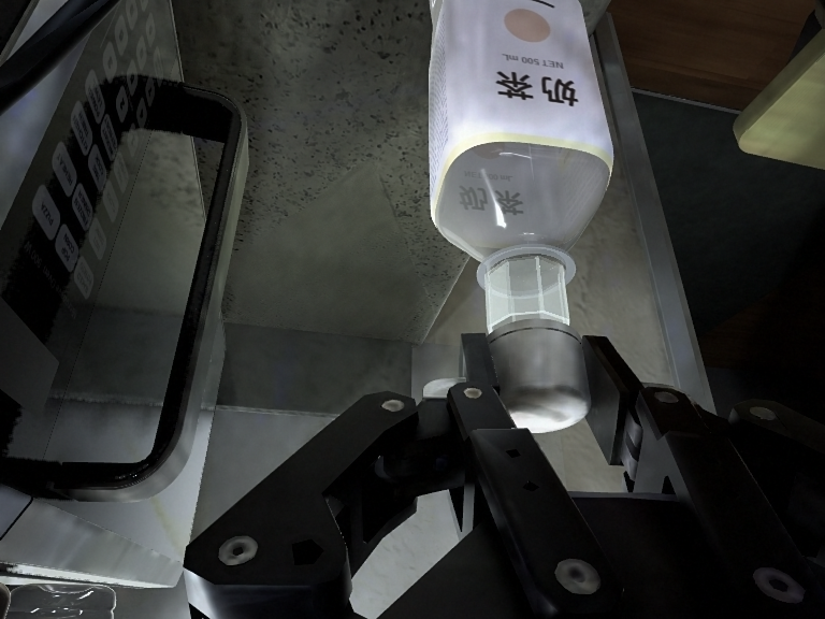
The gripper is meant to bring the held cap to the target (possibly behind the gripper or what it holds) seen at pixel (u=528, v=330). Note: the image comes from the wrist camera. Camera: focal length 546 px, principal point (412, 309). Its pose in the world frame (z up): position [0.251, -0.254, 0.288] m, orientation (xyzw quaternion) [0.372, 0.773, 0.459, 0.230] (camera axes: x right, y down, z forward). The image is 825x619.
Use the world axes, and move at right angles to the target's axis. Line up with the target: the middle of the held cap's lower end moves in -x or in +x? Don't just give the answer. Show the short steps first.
Move right ≈ 0.0 mm, along [-0.78, 0.63, 0.00]
Move away from the camera ≈ -2.5 mm, along [0.63, 0.78, 0.00]
x: 0.0 × -0.78 + -2.5 × 0.63 = -1.6 mm
Final answer: -x
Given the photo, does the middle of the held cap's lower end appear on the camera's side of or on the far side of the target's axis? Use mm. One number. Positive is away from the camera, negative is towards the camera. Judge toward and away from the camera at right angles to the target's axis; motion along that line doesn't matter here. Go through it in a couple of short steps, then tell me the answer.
Leading end at (530, 346), target at (528, 330)
Gap along the axis ≈ 4.4 mm
Pushed straight on, it lands at (529, 333)
Its miss has a component of 3.5 px away from the camera
Scale that way ≈ 1.38 px/mm
Offset = 3.5 / 1.38 = 2.5 mm
Final answer: +2.5
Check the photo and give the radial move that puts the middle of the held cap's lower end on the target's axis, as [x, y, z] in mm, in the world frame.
[-1.6, -2.0, 0.0]
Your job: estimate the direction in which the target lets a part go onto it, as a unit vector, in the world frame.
[0.00, 0.00, -1.00]
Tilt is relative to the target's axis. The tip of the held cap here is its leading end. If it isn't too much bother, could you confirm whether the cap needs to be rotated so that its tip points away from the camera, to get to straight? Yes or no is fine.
No
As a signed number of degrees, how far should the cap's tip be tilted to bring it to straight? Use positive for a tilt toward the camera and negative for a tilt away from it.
+7°
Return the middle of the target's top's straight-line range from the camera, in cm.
17.4 cm
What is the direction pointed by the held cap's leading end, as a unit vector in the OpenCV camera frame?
[0.04, -0.82, 0.58]
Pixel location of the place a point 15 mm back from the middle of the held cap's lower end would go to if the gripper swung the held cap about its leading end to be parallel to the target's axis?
(535, 392)
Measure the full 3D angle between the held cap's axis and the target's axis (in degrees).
7
